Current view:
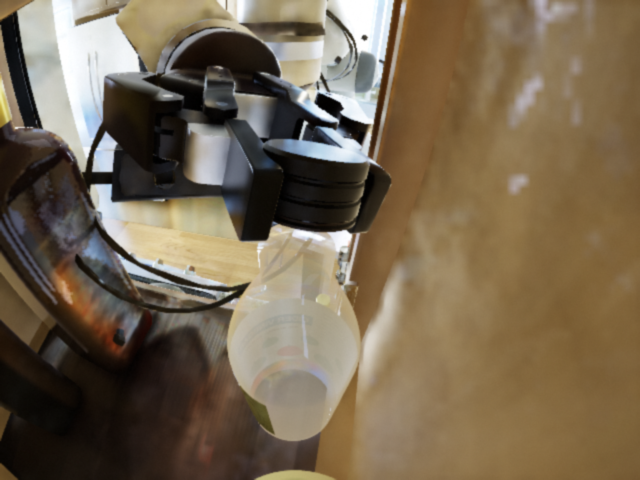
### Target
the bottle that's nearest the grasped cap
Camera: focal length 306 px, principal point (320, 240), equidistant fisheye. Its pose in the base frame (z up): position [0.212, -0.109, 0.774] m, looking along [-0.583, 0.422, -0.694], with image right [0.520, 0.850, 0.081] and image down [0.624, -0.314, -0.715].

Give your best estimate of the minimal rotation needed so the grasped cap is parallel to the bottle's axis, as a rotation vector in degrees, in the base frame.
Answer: [15, 12, 0]
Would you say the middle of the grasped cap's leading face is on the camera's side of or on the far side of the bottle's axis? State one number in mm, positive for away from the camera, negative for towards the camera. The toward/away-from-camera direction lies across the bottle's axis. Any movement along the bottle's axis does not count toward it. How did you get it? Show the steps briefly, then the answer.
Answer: Bottom at (305, 210), bottle at (296, 247)
Gap along the axis ≈ 14.3 mm
Pushed straight on, it lands at (303, 245)
Its miss has a component of 2.3 px away from the camera
Scale that way ≈ 2.23 px/mm
Offset = 2.3 / 2.23 = 1.0 mm
Answer: 1.0
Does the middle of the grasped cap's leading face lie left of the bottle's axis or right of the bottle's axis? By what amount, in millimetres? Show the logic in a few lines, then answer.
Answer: Bottom at (305, 210), bottle at (296, 247)
Gap along the axis ≈ 14.3 mm
Pushed straight on, it lands at (303, 245)
Its miss has a component of 6.5 px right
Scale that way ≈ 3.12 px/mm
Offset = 6.5 / 3.12 = 2.1 mm
Answer: 2.1 mm right
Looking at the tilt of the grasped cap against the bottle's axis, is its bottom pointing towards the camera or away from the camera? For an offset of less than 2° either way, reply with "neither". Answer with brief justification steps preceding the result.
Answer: Bottom at (305, 210)
10 mm back along its center line: (311, 177)
If it were straight, that would be at (307, 181)
The difference has a component of 6.1 px away from the camera
At about 1.97 px/mm, that's 6.1 / 1.97 = 3.1 mm
Its rear end leans asin(3.1 / 10) = 18° that way, so its bottom points towards the camera
Answer: Towards
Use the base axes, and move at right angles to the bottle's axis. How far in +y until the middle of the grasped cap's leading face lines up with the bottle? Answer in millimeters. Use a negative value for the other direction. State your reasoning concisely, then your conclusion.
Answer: Move right ≈ -2.1 mm, along [0.51, 0.86, 0.00]
Move away from the camera ≈ -1.0 mm, along [-0.86, 0.51, 0.00]
y: -2.1 × 0.86 + -1.0 × 0.51 = -2.3 mm
Answer: -2.3
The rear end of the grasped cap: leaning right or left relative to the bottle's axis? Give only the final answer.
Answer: Right
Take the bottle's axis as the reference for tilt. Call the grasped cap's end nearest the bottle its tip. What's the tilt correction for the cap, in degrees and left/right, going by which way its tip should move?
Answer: 6° right
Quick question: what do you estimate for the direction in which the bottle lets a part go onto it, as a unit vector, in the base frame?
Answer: [0.00, 0.00, -1.00]
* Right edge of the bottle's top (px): (336, 249)
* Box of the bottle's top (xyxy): [257, 221, 336, 278]
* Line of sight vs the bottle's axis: 44°
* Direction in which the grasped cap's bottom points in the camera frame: [-0.18, 0.89, 0.43]
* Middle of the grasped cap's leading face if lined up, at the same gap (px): (298, 212)
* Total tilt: 19°
